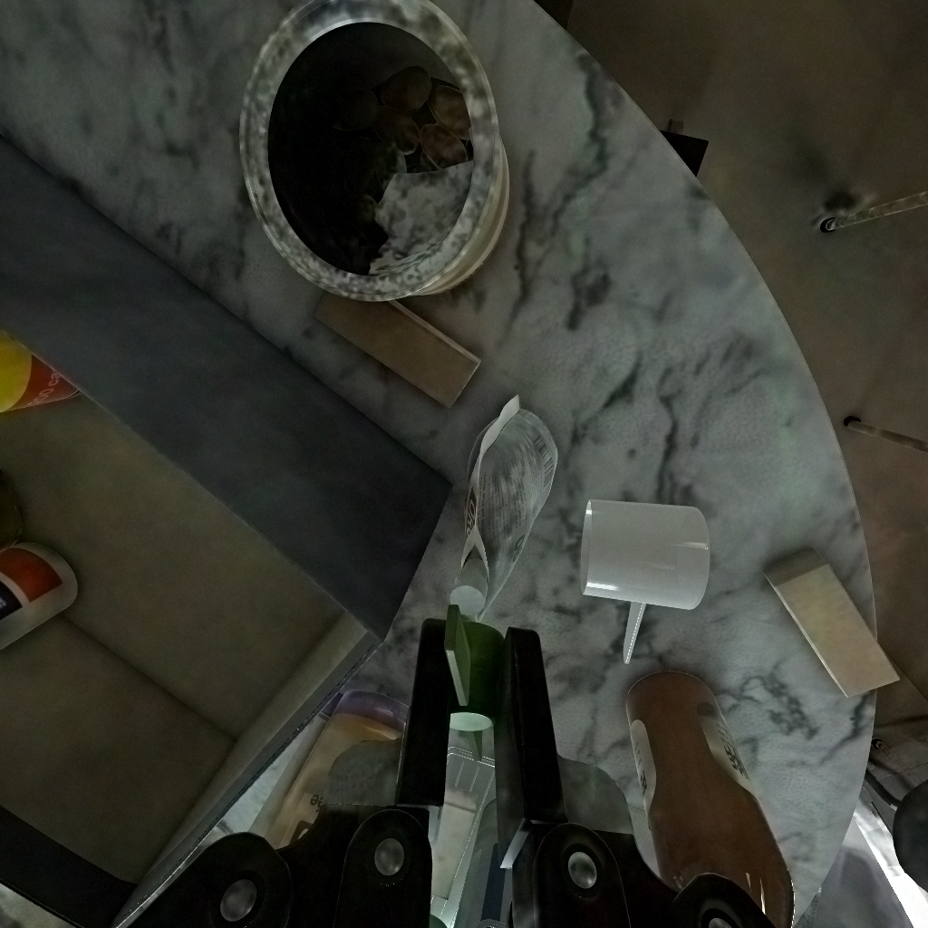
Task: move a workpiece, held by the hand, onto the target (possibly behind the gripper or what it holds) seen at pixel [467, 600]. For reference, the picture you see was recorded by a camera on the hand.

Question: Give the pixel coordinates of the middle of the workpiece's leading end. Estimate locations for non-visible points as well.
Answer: (470, 634)
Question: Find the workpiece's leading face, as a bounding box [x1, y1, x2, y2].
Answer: [436, 616, 504, 650]
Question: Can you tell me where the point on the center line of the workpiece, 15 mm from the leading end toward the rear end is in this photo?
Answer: (467, 696)
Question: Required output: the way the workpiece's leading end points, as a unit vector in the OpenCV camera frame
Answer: [0.05, -0.68, 0.74]
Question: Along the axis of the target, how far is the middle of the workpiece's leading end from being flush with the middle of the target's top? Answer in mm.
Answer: 12.9 mm
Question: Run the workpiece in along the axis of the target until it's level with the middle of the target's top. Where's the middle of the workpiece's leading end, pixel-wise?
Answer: (477, 602)
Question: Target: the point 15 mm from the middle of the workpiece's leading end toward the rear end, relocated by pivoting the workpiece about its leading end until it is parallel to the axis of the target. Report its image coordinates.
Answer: (459, 679)
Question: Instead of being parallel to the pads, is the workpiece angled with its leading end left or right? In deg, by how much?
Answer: 0°
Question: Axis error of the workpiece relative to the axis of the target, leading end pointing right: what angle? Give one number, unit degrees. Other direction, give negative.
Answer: -10
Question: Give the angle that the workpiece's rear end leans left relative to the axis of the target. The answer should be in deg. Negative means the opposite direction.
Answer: -10
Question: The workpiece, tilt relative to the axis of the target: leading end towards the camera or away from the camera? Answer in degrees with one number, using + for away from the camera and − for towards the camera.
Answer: -21
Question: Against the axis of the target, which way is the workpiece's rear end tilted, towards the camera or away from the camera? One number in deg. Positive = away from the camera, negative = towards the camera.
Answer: 21
